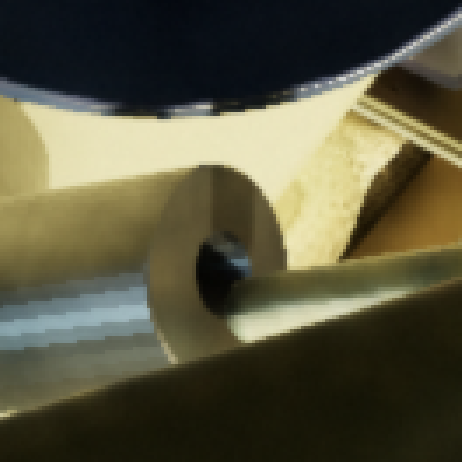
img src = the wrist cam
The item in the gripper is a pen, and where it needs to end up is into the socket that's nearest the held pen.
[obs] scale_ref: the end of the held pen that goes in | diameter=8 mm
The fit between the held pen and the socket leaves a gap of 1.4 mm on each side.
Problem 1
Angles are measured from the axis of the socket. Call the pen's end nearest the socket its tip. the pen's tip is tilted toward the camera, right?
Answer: no
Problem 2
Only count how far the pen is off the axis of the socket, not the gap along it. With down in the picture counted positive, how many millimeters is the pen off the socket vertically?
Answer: 4.7 mm
